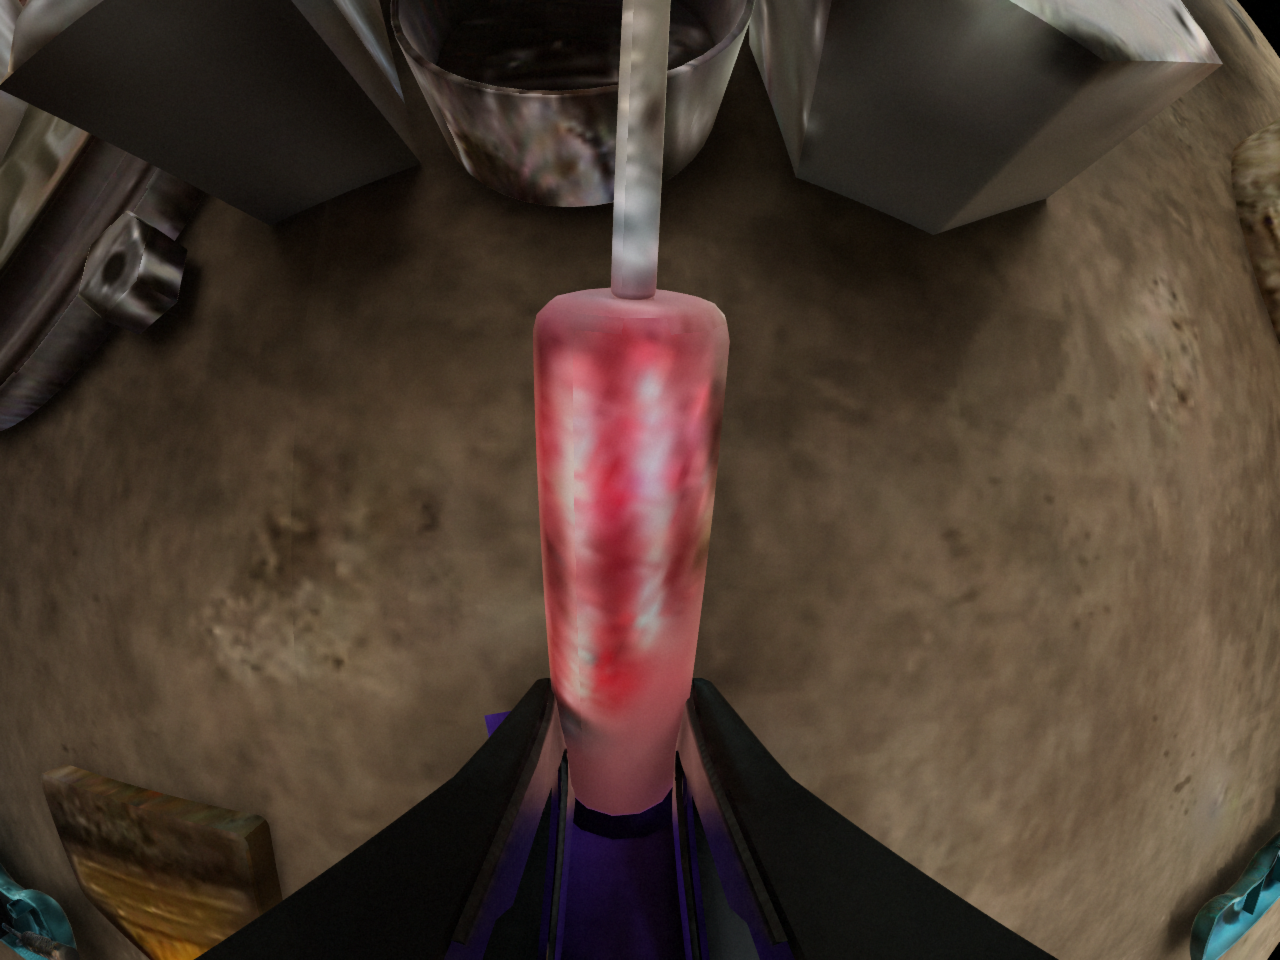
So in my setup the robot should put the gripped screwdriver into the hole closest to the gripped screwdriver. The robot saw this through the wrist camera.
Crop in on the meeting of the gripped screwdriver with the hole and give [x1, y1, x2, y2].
[280, 330, 910, 960]
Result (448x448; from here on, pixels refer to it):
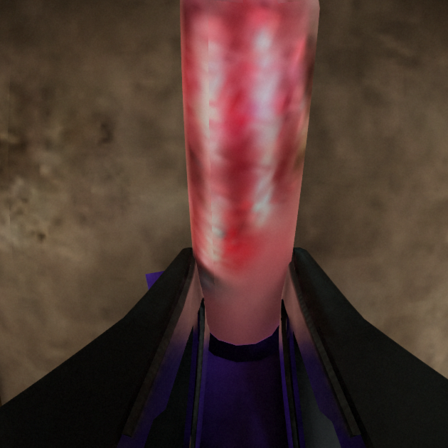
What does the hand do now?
It's lined up and straight, so push it straight in.
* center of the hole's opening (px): [242, 320]
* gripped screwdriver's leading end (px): [241, 315]
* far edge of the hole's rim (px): [244, 283]
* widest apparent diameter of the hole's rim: 99 px
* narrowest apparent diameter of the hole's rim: 77 px
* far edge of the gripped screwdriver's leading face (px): [242, 286]
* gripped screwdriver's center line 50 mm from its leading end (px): [245, 160]
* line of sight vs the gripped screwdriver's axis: 35°
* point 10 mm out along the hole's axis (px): [243, 298]
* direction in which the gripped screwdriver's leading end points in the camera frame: [-0.04, 0.89, 0.46]
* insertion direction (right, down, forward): [-0.06, 0.89, 0.44]
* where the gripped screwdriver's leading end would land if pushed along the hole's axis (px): [240, 320]
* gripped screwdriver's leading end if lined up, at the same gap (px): [242, 316]
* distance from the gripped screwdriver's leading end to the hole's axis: 0 mm
